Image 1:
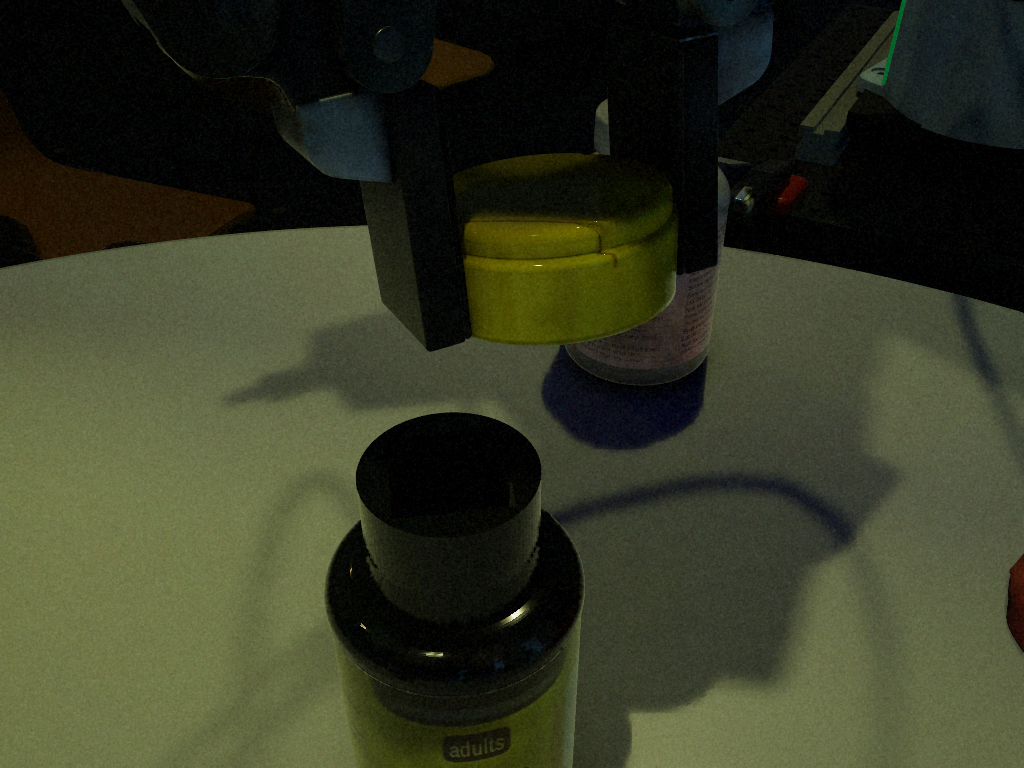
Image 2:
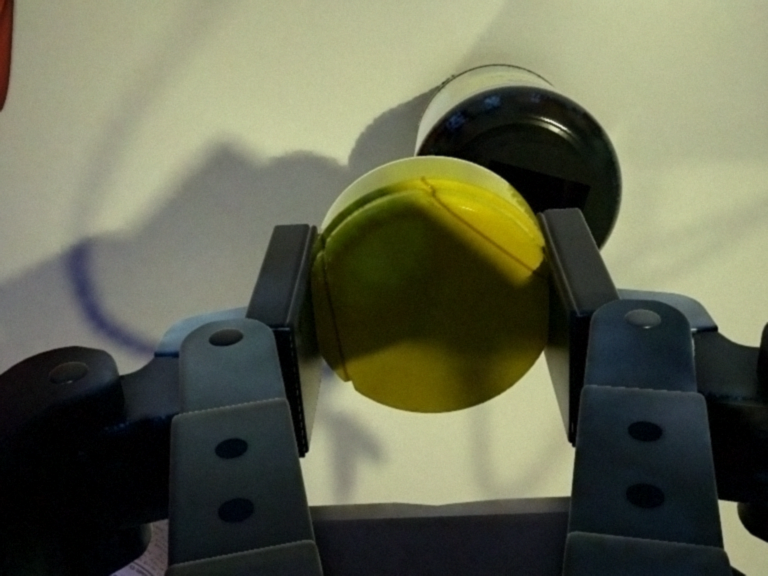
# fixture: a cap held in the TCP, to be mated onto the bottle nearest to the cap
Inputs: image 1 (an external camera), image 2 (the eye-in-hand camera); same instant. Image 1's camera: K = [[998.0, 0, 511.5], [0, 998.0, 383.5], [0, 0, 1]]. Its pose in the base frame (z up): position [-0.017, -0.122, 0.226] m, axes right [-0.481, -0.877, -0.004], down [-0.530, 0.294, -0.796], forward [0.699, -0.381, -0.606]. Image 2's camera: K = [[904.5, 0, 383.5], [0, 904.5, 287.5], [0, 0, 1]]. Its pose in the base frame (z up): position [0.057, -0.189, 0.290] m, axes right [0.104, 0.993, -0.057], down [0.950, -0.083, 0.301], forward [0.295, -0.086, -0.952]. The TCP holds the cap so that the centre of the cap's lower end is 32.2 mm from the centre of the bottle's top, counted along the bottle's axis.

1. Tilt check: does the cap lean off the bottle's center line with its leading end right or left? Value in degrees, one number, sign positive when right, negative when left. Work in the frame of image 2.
-1
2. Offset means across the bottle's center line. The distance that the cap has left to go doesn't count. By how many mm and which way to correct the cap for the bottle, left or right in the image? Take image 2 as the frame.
19.4 mm right
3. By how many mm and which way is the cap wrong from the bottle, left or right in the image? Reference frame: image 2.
19.4 mm left
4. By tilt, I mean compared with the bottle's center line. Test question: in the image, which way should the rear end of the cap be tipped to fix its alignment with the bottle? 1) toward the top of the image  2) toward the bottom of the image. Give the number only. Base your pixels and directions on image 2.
1
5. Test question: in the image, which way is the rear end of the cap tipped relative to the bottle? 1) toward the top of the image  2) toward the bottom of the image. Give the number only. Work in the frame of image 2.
2
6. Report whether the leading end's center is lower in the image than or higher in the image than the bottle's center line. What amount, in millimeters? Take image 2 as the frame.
0.3 mm lower
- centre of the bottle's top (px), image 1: [448, 470]
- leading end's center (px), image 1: [551, 290]
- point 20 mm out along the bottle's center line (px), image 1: [443, 379]
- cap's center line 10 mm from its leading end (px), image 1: [547, 231]
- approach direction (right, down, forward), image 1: [0.00, 0.80, 0.61]
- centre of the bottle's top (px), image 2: [525, 222]
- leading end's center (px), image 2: [429, 266]
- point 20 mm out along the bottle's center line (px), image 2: [535, 247]
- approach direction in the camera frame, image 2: [0.06, -0.30, 0.95]
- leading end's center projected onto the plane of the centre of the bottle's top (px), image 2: [431, 222]
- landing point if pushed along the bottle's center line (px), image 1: [548, 441]
